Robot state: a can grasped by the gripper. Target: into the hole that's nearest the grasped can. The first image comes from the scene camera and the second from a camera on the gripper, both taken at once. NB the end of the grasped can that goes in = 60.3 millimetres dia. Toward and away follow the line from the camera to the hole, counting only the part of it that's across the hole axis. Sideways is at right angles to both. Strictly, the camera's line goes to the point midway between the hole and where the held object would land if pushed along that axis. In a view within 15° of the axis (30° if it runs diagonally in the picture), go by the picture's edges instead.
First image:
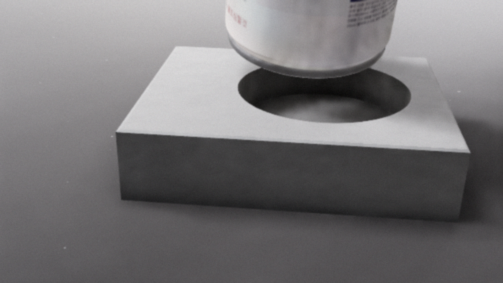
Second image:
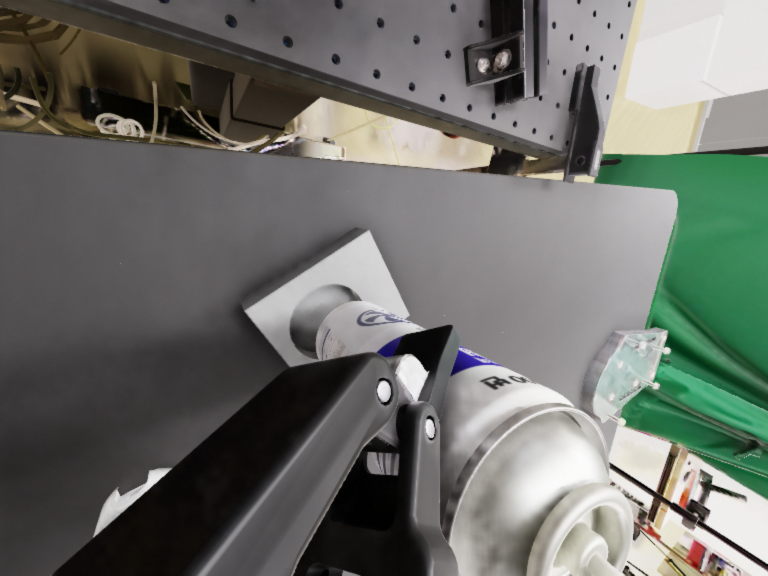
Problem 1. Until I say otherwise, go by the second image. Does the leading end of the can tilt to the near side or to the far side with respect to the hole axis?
far side

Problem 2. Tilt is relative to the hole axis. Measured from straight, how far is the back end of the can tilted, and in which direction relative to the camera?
12°, toward the camera

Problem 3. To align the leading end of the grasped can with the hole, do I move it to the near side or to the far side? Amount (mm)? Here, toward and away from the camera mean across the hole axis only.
17.3 mm to the near side

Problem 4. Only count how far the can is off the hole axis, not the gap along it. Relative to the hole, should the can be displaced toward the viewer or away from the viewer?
Toward the viewer
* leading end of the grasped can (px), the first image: [306, 38]
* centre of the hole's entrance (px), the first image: [323, 88]
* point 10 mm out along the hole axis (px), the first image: [325, 61]
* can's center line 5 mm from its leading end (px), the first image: [307, 25]
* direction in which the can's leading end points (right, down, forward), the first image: [-0.04, 0.80, 0.60]
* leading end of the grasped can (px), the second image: [354, 338]
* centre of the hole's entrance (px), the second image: [329, 322]
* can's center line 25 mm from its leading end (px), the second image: [364, 348]
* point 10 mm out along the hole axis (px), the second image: [334, 327]
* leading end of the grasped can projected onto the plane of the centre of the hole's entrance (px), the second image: [347, 332]
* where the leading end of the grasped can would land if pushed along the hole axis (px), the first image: [304, 72]

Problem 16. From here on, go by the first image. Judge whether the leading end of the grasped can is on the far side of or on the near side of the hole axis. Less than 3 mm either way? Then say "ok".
far side

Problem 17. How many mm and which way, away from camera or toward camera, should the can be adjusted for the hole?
16.1 mm toward the camera.

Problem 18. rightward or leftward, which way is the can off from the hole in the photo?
leftward

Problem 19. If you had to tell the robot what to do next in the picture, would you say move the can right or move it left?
I'd say move it right.
